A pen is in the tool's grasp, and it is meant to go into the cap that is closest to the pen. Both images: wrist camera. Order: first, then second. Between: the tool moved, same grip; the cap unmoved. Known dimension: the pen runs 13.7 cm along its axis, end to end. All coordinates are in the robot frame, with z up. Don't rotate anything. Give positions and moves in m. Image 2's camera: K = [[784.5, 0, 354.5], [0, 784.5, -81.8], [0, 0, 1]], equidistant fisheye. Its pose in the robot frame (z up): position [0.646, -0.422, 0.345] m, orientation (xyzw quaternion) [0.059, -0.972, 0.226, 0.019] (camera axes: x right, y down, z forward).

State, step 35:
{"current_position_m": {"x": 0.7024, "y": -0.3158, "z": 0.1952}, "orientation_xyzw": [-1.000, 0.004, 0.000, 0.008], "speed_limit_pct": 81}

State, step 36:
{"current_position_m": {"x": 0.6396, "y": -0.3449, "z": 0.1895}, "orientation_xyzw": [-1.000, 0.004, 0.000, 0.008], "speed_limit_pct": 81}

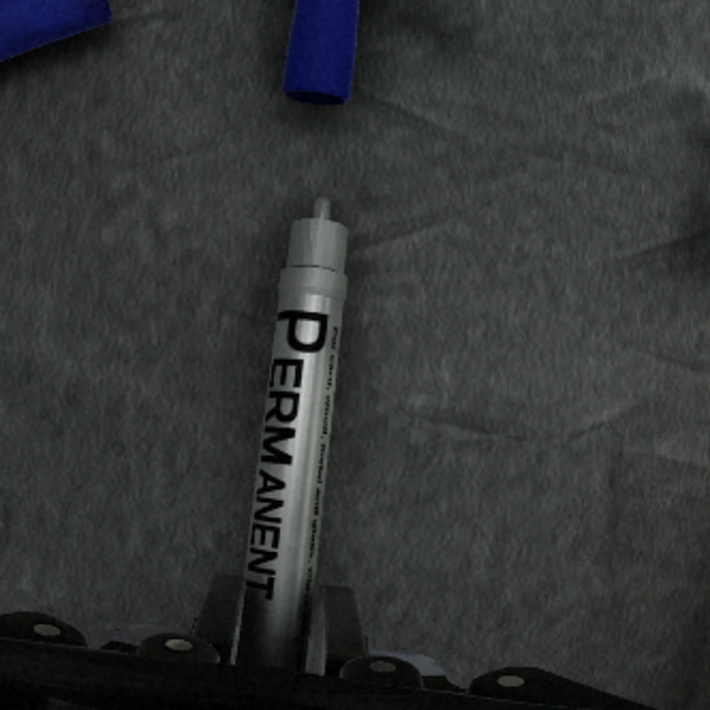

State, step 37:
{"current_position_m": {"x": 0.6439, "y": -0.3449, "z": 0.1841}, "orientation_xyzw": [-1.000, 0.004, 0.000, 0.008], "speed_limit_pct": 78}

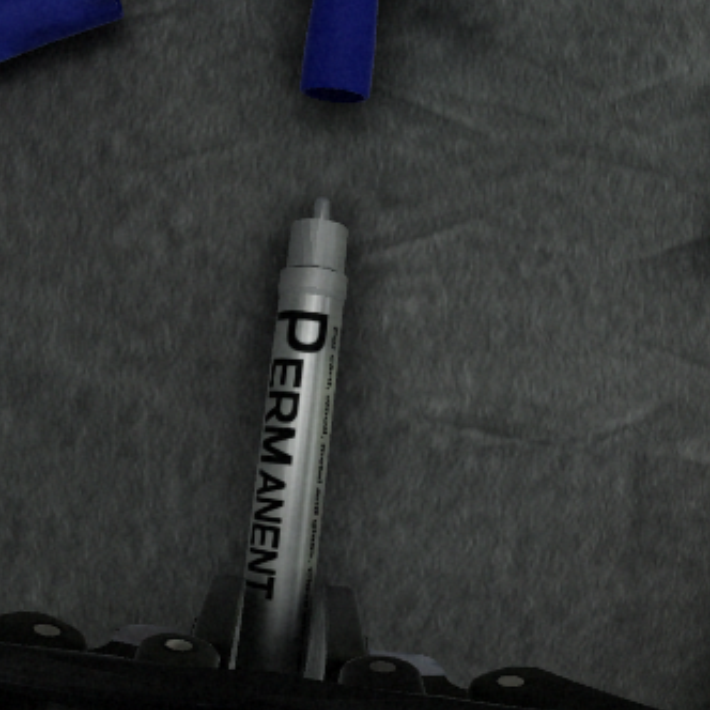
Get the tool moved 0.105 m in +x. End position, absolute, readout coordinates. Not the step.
{"x": 0.7489, "y": -0.3449, "z": 0.1841}
